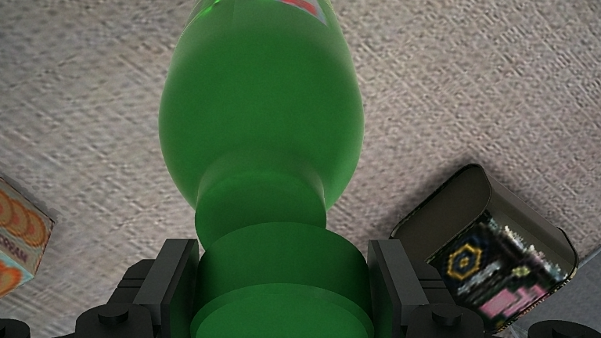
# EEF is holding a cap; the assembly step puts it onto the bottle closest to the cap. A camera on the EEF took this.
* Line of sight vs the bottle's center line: 39°
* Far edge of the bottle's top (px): (261, 277)

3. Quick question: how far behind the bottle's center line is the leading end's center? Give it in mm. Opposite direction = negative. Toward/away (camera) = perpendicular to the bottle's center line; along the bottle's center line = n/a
0

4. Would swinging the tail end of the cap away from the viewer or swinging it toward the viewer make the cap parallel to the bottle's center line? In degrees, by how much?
Toward, 11°

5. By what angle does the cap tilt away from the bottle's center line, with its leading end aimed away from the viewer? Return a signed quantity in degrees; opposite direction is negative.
-11
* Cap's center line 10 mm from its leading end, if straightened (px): (284, 309)
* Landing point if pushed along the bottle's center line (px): (281, 229)
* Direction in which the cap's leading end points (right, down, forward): [0.00, -0.70, 0.72]
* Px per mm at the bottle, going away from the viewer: 3.1
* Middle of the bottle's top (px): (260, 229)
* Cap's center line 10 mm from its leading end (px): (282, 315)
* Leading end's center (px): (283, 278)

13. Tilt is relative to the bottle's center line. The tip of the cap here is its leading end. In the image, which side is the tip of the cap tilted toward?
Right
